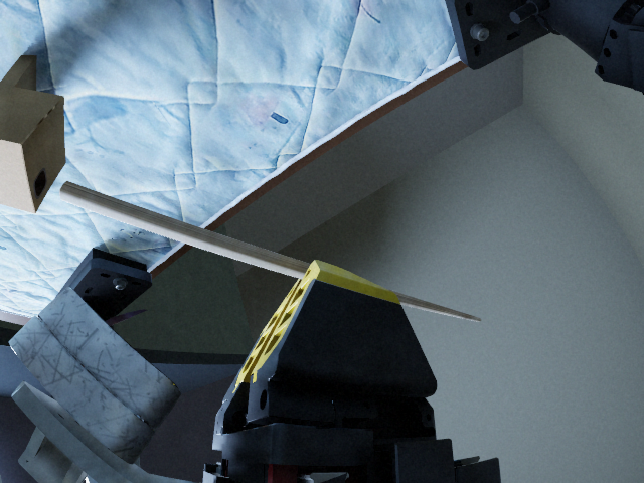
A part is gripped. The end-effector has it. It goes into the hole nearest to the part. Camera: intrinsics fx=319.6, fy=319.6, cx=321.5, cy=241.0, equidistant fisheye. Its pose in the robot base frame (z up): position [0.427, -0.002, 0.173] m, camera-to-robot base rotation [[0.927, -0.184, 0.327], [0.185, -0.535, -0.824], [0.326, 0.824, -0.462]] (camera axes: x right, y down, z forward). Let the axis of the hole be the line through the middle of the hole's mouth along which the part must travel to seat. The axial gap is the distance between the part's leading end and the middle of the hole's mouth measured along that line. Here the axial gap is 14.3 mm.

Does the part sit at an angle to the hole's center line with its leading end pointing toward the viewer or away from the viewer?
Away
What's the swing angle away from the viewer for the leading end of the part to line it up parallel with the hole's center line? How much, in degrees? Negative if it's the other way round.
-3
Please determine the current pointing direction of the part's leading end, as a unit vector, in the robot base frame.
[-0.88, 0.30, -0.37]
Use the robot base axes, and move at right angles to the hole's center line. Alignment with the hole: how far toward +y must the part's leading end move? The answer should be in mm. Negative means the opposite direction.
-3.3
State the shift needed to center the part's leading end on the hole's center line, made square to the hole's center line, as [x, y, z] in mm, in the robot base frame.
[-0.2, -3.3, -2.9]
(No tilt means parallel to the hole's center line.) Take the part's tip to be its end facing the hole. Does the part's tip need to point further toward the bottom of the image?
Yes
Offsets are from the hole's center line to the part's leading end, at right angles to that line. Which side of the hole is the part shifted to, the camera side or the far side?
The camera side, 4.4 mm.
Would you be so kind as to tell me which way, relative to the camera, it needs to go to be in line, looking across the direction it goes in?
Away from the camera
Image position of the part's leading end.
(63, 190)
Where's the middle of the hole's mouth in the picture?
(40, 183)
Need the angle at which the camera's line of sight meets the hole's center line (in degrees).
64°
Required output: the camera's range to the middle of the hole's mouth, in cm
15.8 cm
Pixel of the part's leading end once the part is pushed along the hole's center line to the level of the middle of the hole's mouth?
(36, 183)
